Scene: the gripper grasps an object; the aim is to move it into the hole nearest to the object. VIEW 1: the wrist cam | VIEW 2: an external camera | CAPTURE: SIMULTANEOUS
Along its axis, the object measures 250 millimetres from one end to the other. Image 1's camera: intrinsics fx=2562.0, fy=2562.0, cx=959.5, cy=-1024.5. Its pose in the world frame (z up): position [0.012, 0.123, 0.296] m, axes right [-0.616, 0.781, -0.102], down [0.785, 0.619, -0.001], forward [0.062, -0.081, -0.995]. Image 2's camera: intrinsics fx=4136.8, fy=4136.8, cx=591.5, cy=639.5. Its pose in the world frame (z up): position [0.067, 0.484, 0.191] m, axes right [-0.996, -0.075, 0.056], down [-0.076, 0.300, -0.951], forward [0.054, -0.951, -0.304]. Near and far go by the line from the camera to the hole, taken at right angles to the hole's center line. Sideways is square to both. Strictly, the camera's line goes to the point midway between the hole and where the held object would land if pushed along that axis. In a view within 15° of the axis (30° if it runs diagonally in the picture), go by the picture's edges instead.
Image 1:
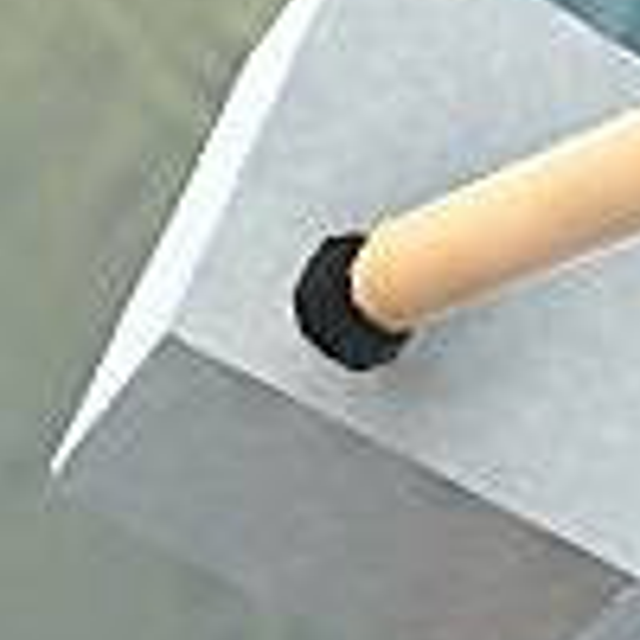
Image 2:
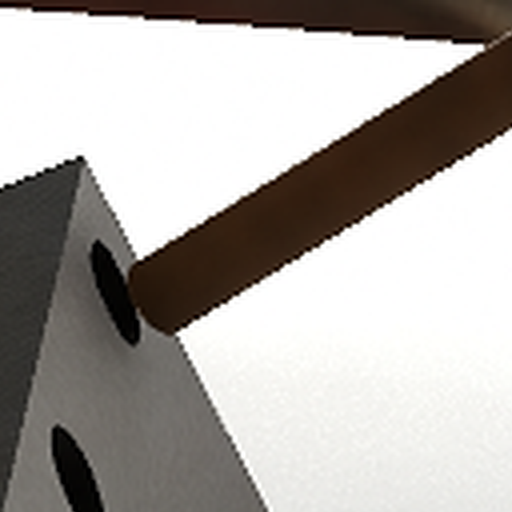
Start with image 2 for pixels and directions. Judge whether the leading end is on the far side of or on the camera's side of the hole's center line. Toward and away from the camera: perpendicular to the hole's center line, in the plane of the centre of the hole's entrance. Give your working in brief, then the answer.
Image 2: leading end at [147, 302], hole at [115, 293]
Image 1: leading end at [393, 277], hole at [357, 300]
Let g be the gap along the axis, d the offset away from image 2's camera, and s the offset downward in image 2
s ≈ 1.7 mm
In image 2 it looks 2.3 mm out along the axis: 0.97 g + 0.25 d = 2.3
In image 1 it looks 0.9 mm across the axis (right is positive): -1.0 d + 0.05 s = 0.9
Solving: g = 2.6 mm, d = -0.8 mm
Answer: camera's side
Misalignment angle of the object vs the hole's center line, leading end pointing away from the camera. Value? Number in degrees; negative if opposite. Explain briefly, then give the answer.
If it were straight, the object would be seen about 76° from end-on
It's seen about 64° from end-on
Its back end leans 76 - 64 = 12° towards the camera, so its leading end points away from the camera
Answer: 12
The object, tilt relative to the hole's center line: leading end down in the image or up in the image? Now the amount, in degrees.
down, 9°
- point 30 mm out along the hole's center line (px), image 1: [527, 104]
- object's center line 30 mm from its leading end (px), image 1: [583, 197]
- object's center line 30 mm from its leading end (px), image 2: [420, 136]
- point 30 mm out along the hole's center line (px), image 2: [430, 169]
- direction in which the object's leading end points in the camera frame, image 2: [-0.81, 0.43, 0.40]
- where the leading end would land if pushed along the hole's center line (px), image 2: [120, 313]
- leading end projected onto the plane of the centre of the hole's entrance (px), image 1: [379, 293]
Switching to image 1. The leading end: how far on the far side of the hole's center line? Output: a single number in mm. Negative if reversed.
1.7
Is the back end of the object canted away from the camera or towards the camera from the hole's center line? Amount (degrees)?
towards, 10°
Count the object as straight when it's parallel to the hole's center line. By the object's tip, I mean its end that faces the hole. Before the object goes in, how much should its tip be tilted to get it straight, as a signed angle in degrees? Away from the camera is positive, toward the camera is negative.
-10°
